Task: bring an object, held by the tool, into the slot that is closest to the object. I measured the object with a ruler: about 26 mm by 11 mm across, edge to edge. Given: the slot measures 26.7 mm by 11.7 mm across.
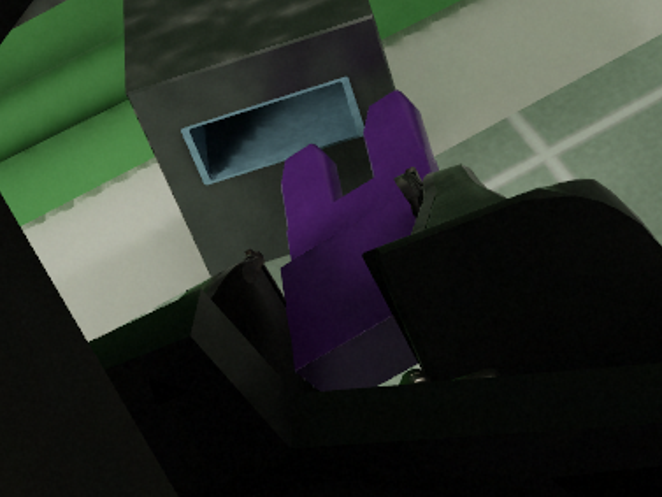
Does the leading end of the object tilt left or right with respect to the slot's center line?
right

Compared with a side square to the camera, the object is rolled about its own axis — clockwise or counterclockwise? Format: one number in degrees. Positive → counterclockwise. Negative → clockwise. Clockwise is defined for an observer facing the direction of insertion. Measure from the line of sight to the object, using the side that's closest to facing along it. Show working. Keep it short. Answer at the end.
Across its leading end, its midline runs from x=287, y=166 to x=405, y=91
Square to the camera, that would run from x=274, y=145 to x=415, y=113
So it's rolled about 25° counterclockwise
So: 25

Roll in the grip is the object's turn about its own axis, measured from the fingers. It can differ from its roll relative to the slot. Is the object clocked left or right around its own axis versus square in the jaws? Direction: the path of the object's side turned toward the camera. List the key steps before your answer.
Across its leading end, its midline runs from x=287, y=166 to x=405, y=91
Square in the fingers, that would run from x=281, y=159 to x=410, y=98
So it's rolled about 8° left
So: left

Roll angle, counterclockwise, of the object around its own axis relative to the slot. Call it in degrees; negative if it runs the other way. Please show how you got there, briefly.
Across its leading end, its midline runs from x=287, y=166 to x=405, y=91
Matched to the slot, that would run from x=276, y=149 to x=414, y=109
So it's rolled about 20° counterclockwise
So: 20

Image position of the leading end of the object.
x=345, y=129

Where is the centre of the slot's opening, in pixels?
x=274, y=132

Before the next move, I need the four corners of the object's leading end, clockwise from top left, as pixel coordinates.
x=280, y=159, x=398, y=84, x=411, y=99, x=294, y=173

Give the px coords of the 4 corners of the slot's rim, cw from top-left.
x=188, y=129, x=341, y=80, x=359, y=134, x=210, y=181

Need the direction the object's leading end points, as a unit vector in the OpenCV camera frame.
[-0.11, -0.62, 0.77]

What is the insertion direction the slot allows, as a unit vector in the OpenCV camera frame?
[-0.13, -0.57, 0.81]

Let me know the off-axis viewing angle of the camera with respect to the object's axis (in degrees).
40

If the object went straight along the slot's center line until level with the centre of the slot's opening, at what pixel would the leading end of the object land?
x=341, y=115

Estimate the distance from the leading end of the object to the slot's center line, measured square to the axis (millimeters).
11.5
